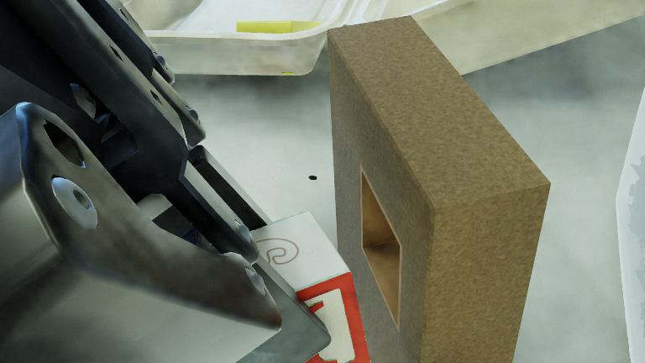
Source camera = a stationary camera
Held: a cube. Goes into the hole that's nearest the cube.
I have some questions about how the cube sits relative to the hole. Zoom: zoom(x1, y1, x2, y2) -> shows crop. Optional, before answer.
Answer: zoom(230, 63, 530, 363)
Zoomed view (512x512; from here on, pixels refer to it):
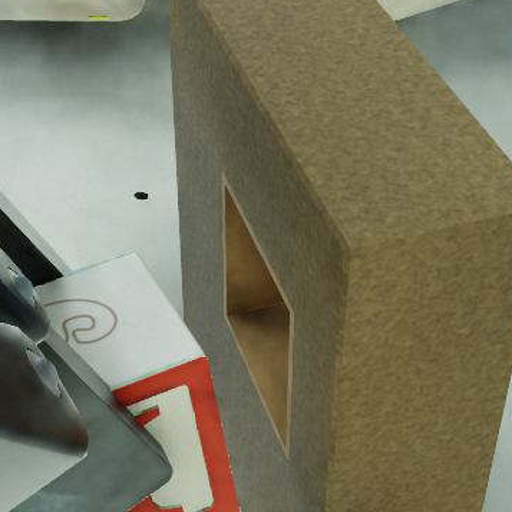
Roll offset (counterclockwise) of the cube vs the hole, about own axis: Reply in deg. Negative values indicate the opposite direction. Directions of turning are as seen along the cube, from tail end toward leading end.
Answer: +10.4
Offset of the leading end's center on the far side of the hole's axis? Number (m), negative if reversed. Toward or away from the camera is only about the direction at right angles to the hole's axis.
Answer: -0.015
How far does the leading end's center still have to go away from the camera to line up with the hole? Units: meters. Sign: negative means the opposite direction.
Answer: +0.015
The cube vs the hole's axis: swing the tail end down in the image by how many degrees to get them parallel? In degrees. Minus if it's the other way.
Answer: -7.5
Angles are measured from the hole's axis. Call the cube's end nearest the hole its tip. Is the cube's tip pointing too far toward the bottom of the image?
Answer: No
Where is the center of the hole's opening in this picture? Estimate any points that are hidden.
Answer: (254, 314)
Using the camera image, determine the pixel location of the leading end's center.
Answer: (187, 376)
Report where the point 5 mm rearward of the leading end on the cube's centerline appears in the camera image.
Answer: (155, 388)
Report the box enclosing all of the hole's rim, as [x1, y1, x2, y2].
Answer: [224, 183, 290, 448]
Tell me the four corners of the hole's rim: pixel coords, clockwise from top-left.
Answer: (224, 183), (290, 312), (285, 448), (226, 316)
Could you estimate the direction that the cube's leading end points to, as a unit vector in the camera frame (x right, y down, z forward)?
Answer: [0.93, -0.32, 0.19]
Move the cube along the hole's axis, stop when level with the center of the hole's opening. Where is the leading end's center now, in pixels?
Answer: (287, 352)
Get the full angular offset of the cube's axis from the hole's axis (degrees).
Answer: 7.6
